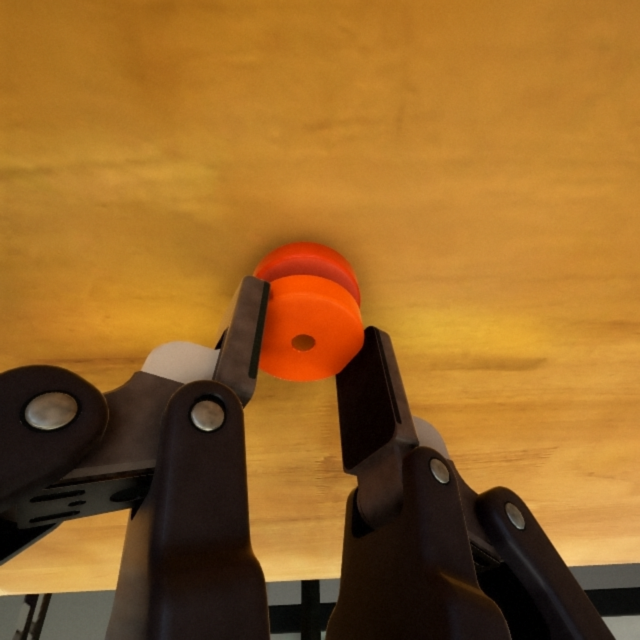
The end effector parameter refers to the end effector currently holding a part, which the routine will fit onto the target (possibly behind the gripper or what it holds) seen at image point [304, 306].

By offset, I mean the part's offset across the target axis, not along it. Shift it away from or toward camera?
Toward

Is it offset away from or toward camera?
Away

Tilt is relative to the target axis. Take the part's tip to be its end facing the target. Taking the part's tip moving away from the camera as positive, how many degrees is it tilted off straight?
-3°

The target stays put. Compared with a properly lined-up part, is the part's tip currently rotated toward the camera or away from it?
The tip is rotated 3° toward the camera.

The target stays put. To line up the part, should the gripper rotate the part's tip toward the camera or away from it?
Rotate the tip 3° away from the camera.
